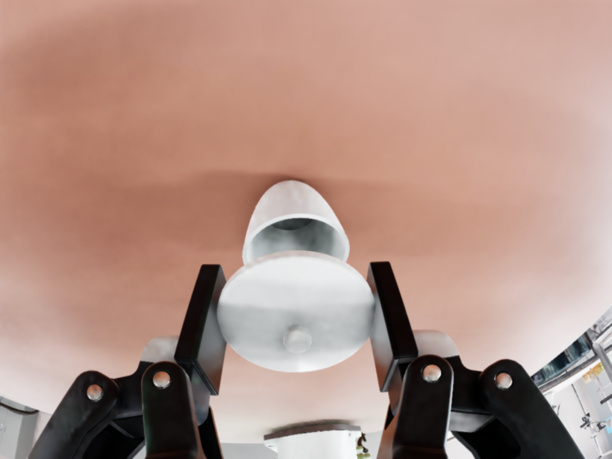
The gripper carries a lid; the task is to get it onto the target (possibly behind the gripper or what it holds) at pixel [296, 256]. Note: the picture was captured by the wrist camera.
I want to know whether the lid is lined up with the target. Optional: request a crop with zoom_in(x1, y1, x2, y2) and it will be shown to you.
zoom_in(150, 110, 420, 380)
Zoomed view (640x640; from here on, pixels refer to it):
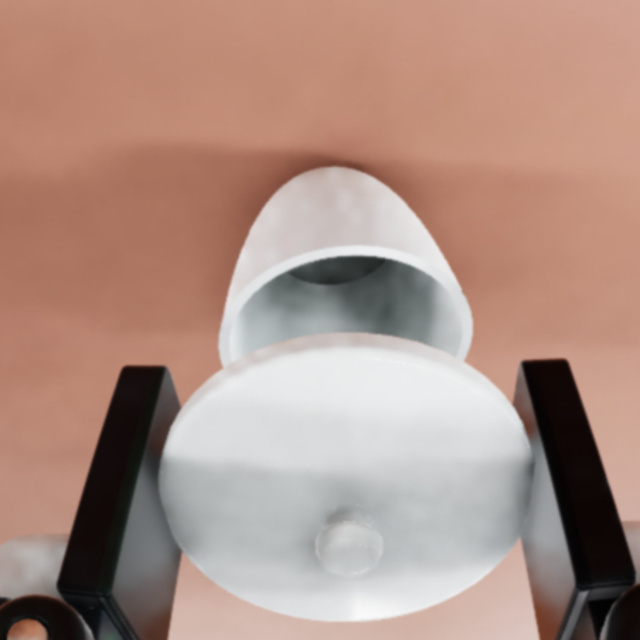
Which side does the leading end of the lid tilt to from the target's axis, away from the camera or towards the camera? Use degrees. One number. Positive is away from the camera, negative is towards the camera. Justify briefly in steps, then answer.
If it were straight, the lid would be seen about 58° from end-on
It's seen about 43° from end-on
Its rear end leans 58 - 43 = 15° towards the camera, so its leading end points away from the camera
Answer: 15
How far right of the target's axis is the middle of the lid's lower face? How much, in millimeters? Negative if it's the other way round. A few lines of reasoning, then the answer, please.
Leading end at [347, 488], target at [347, 347]
Gap along the axis ≈ 29.4 mm
Pushed straight on, it lands at [330, 338]
Its miss has a component of 16.1 px left
Scale that way ≈ 6.0 px/mm
Offset = 16.1 / 6.0 = 2.7 mm
Answer: -2.7
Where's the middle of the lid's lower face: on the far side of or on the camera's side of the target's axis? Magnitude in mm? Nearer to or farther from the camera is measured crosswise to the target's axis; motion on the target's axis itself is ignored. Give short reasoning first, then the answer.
Leading end at [347, 488], target at [347, 347]
Gap along the axis ≈ 29.4 mm
Pushed straight on, it lands at [330, 338]
Its miss has a component of 10.6 px towards the camera
Scale that way ≈ 4.18 px/mm
Offset = 10.6 / 4.18 = 2.5 mm
Answer: camera's side, 2.5 mm
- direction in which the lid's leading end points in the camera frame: [-0.04, -0.45, 0.89]
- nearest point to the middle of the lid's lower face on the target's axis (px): [367, 496]
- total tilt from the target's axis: 15°
